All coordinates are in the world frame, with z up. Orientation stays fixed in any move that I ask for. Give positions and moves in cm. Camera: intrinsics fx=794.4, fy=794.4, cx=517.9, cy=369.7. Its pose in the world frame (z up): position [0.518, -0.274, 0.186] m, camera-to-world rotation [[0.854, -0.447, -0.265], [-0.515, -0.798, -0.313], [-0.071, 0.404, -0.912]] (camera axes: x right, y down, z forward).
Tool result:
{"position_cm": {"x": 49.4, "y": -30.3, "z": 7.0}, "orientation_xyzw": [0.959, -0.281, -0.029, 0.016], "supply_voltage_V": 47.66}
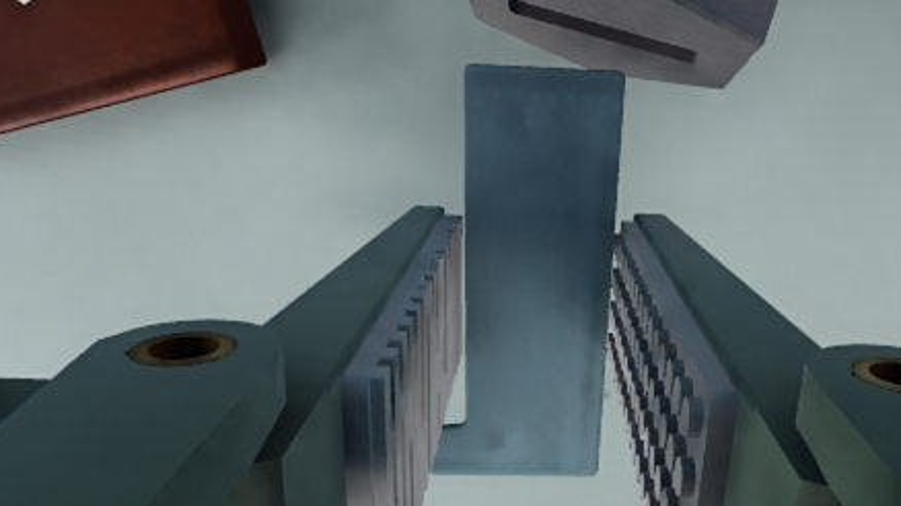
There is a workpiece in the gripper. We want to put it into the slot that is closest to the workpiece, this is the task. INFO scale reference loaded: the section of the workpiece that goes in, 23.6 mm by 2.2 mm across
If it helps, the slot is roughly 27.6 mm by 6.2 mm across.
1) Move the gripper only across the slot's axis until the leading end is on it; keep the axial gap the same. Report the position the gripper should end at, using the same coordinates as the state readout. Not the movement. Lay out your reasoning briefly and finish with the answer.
Now at {"x": 49.4, "y": -30.3, "z": 7.0}
Move by {"x": 0.4, "y": -0.5, "z": 0.0}
x: 49.4 + 0.4 = 49.8
y: -30.3 - 0.5 = -30.8
z: 7.0 + 0.0 = 7.0
Answer: {"x": 49.8, "y": -30.8, "z": 7.0}
